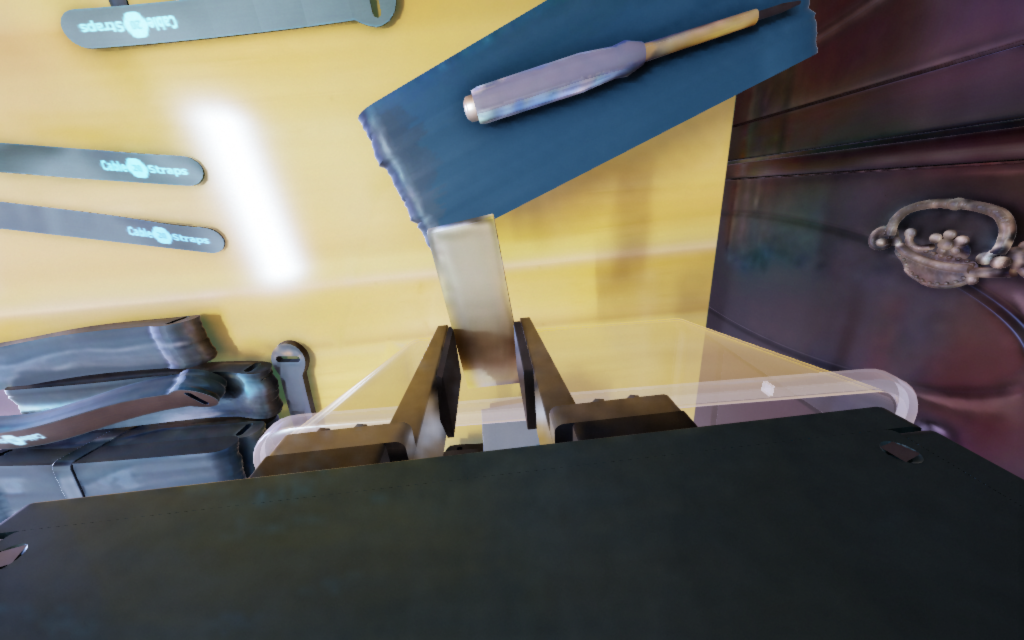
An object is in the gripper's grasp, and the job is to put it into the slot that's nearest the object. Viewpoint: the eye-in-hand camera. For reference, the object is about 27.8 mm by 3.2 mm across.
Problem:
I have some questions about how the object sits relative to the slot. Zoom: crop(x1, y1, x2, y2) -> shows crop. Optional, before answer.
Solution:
crop(370, 220, 720, 570)
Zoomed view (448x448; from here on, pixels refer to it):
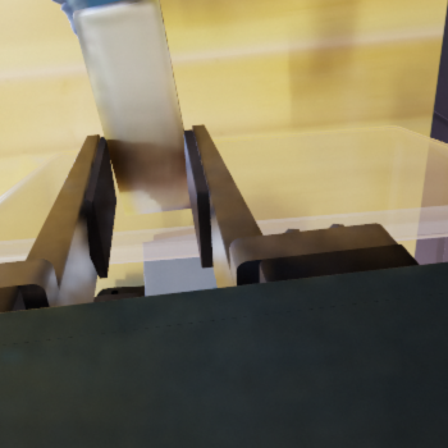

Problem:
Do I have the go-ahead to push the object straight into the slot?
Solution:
Not yet. Swing the object's tail end 5 deg to the left and 4 deg nearer to the camera, pivoting on its leading end. Move the object 3 mm to the left and 3 mm further from the camera. Then slide it straight in.

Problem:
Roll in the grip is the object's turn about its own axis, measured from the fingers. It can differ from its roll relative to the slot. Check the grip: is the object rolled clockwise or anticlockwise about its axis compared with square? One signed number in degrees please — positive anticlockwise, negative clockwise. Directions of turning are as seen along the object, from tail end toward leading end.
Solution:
0

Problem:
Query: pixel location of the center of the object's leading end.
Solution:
(162, 210)

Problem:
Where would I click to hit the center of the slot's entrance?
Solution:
(188, 298)

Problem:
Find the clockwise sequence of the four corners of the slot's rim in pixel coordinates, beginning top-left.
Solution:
(158, 296), (216, 286), (219, 300), (159, 311)

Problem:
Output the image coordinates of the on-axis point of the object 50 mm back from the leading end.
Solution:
(139, 108)

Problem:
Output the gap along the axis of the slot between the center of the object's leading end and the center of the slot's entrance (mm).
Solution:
93 mm

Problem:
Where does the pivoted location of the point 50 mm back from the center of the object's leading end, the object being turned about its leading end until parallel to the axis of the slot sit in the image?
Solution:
(129, 120)

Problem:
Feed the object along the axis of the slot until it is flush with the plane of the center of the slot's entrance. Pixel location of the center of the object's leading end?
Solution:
(196, 302)
